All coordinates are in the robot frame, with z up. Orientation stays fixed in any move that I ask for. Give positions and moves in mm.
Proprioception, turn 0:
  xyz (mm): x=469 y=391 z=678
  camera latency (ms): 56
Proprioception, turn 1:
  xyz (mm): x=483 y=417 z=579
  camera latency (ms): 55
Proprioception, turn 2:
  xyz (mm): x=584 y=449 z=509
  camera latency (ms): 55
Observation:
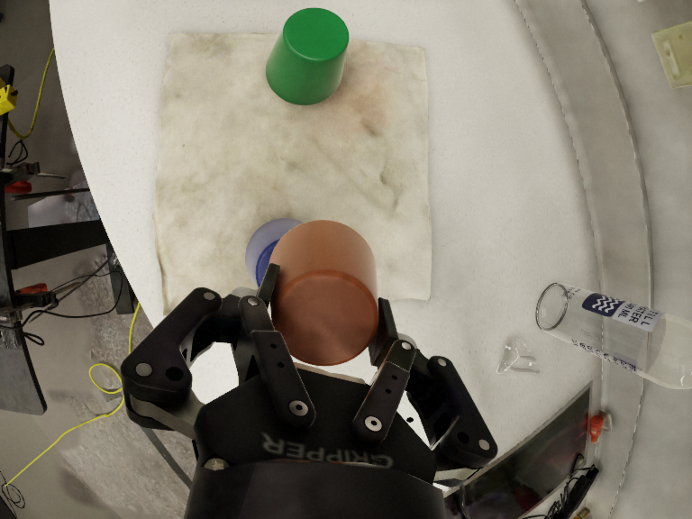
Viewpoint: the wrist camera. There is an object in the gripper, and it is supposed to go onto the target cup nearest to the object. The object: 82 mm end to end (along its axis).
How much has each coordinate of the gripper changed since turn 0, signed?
x=115 y=58 z=-169
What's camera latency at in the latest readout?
55 ms
